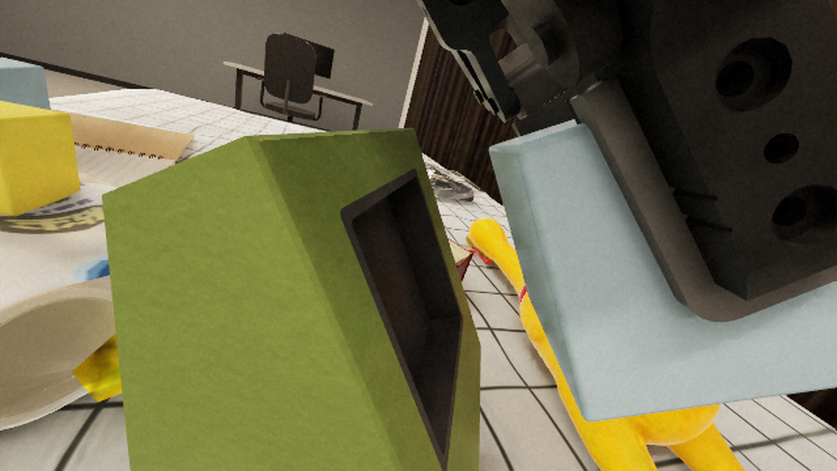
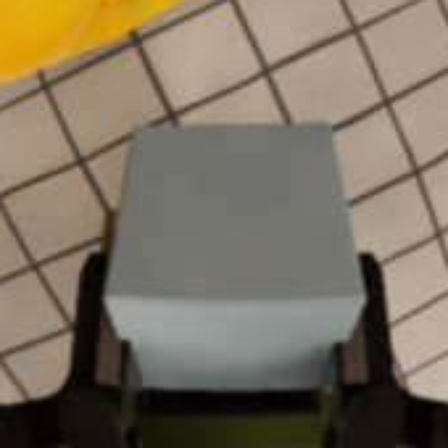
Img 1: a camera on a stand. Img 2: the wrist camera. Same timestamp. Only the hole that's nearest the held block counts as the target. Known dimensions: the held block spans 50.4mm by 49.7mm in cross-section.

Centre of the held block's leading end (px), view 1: (524, 252)
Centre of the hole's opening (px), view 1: (426, 287)
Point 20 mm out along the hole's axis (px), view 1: (506, 271)
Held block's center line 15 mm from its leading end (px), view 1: (592, 234)
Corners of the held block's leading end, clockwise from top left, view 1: (486, 144), (515, 146), (586, 430), (528, 298)
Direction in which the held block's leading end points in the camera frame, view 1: [-0.94, 0.27, 0.20]
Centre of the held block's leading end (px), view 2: (231, 310)
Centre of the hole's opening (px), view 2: (227, 336)
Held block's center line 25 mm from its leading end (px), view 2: (232, 265)
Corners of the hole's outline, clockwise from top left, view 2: (151, 269), (295, 271), (313, 406), (144, 408)
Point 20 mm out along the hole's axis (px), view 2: (232, 308)
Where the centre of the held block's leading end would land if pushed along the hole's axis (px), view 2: (224, 345)
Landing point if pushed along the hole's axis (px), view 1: (423, 274)
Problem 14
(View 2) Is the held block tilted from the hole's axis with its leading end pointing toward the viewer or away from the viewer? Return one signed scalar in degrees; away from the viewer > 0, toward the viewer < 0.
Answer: 2
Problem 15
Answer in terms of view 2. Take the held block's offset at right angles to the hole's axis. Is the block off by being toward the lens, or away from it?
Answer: Toward the lens, 3 mm.
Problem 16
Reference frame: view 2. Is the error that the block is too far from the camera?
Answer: No
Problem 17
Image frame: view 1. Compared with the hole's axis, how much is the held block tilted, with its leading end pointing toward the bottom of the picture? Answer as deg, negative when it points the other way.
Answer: 3
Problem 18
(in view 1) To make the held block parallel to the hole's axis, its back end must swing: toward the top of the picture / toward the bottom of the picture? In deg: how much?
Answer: 3 degrees down
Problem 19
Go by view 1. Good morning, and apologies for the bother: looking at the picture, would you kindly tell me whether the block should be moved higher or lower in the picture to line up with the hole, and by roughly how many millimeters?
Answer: Lower, by 3 mm
